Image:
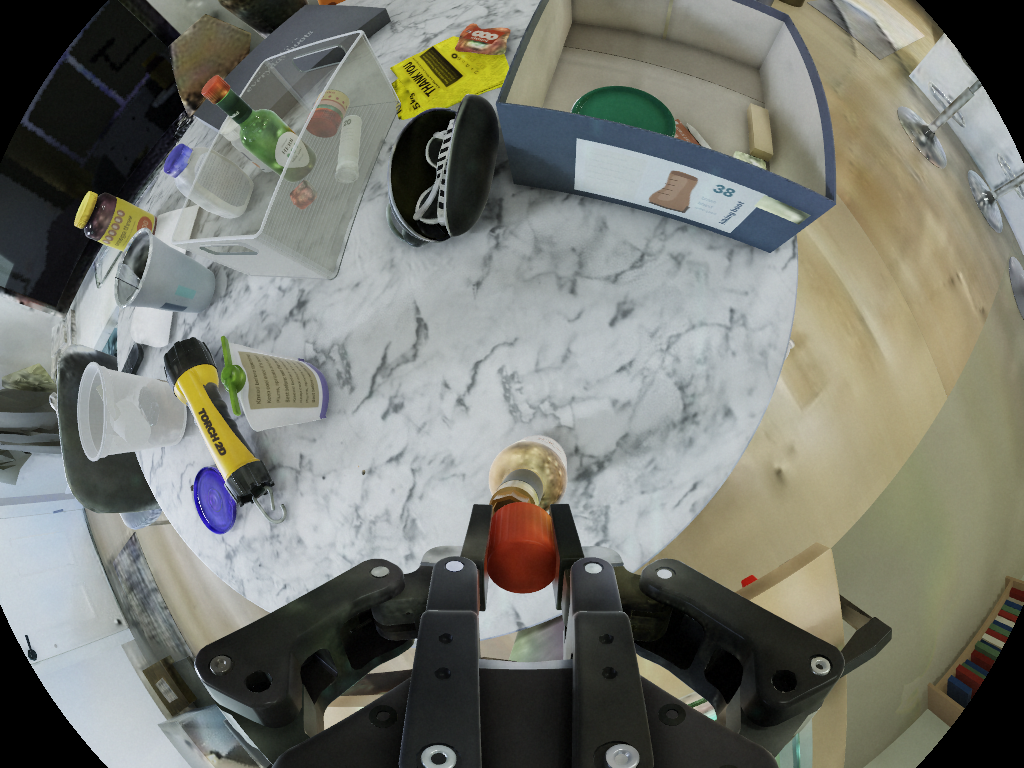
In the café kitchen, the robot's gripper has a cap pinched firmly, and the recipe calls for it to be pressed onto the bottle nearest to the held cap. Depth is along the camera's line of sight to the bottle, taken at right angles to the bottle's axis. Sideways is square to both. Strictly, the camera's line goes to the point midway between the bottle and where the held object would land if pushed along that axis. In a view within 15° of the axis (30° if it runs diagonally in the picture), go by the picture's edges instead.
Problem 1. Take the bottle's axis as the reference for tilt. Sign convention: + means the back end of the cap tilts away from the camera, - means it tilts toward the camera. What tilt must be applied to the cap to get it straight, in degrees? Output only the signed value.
-11.3
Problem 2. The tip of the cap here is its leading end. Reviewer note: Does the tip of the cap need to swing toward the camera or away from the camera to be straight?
The tip needs to swing 11.3° away from the camera.
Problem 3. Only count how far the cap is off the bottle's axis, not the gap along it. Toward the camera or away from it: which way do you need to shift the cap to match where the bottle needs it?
Away
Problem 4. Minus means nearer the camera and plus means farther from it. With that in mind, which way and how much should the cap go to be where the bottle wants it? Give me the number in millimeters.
+3.0 mm
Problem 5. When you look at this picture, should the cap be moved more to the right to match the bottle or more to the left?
left
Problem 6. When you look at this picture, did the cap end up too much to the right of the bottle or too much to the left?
right
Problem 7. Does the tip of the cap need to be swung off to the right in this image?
Yes.
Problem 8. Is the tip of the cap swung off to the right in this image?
No.
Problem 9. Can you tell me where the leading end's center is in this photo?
[522, 529]
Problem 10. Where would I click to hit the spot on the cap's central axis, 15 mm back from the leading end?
[521, 553]
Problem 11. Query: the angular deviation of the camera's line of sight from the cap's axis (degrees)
31.7
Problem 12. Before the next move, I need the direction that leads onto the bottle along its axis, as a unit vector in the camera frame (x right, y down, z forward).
[0.13, 0.07, 0.99]
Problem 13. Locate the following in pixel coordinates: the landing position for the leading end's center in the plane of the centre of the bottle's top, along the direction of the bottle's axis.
[526, 517]
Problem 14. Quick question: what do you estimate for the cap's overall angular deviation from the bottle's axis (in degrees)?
15.3
